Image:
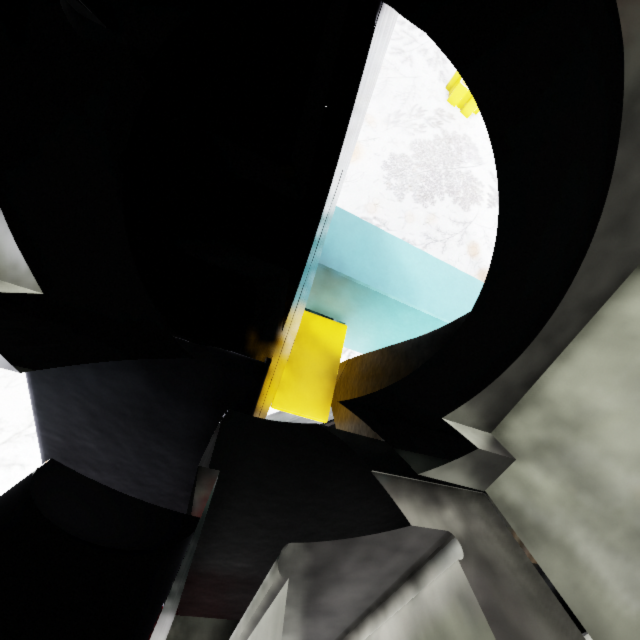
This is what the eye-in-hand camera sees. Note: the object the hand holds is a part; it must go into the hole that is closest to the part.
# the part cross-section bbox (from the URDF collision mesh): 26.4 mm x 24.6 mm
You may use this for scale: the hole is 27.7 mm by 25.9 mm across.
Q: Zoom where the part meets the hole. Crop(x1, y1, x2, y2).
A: crop(220, 260, 420, 460)
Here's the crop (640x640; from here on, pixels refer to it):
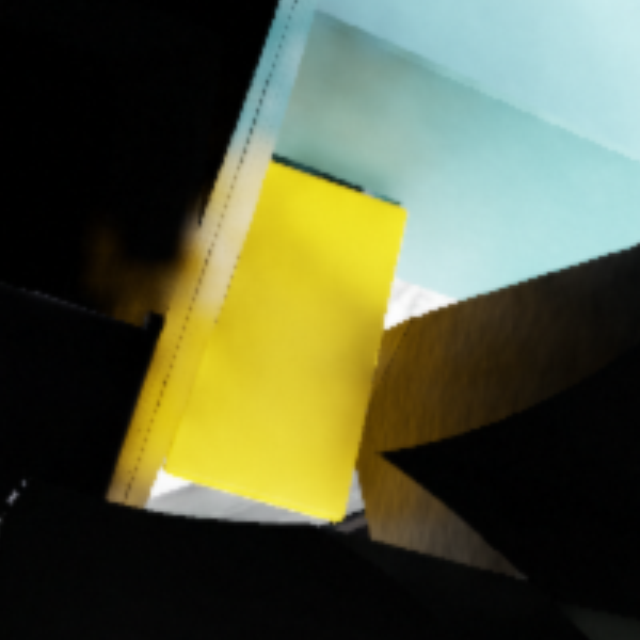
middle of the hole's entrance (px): x=311, y=202
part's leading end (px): x=321, y=208
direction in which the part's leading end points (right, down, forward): [0.25, -0.87, 0.43]
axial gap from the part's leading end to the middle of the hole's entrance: 2.6 mm
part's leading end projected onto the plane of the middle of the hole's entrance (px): x=324, y=196
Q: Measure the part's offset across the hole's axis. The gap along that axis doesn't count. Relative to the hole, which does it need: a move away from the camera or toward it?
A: away
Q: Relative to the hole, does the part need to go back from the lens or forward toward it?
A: Back from the lens, 4.1 mm.
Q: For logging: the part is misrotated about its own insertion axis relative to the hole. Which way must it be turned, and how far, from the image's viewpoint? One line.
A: clockwise 4 degrees
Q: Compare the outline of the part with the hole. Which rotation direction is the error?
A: Counterclockwise
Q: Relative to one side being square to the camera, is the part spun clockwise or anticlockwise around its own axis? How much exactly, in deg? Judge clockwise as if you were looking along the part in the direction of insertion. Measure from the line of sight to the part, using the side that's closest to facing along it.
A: clockwise, 8°
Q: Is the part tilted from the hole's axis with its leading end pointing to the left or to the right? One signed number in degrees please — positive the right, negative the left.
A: +1
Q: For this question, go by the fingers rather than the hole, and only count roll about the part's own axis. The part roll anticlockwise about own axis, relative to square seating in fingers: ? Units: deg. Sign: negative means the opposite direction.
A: +1
